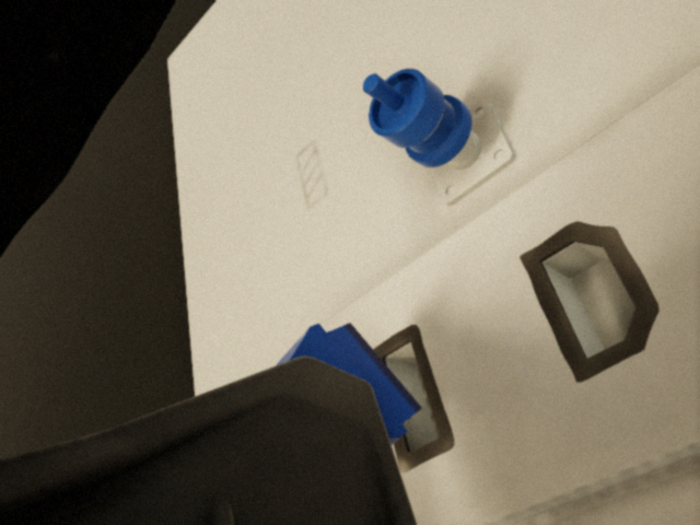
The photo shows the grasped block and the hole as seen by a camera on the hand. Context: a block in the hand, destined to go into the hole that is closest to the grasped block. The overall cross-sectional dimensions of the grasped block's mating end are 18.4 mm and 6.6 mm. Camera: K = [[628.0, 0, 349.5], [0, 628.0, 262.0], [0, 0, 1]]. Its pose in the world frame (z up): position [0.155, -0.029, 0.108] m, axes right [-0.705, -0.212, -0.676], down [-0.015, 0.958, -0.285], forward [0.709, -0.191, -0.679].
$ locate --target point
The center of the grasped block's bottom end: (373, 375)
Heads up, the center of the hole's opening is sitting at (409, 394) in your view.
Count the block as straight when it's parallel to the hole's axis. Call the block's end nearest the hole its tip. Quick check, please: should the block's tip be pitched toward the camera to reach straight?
Yes

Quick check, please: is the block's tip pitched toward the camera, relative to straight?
No

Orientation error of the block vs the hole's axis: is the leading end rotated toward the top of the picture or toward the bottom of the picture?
up

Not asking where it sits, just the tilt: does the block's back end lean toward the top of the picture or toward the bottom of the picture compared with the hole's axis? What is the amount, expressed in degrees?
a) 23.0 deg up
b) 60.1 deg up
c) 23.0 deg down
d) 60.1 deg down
c

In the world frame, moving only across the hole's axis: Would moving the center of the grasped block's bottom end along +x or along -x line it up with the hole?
+x

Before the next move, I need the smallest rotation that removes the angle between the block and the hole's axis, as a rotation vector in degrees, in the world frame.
[24, 15, 0]

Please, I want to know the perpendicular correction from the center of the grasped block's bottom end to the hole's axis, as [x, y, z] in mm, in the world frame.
[2.0, 1.7, 0.0]

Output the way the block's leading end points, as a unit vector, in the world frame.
[0.24, -0.40, -0.88]

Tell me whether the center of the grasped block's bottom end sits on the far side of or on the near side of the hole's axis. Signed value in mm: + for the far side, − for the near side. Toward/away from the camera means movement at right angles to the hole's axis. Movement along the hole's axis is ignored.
-2.0

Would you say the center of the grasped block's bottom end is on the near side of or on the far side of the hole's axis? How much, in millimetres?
near side, 2.0 mm

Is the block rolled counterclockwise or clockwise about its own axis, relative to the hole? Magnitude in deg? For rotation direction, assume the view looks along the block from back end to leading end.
counterclockwise, 11.3 deg

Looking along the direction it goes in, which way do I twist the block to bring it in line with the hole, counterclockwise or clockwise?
Twist it 11.3° clockwise.

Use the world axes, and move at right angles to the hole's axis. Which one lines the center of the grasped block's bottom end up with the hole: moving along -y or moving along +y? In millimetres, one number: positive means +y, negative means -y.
1.7
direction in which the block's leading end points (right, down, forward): [0.51, -0.13, 0.85]
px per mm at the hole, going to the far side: 4.3
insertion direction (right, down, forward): [0.68, 0.29, 0.68]
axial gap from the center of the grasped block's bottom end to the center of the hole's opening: 12.7 mm
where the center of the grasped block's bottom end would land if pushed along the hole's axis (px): (419, 387)
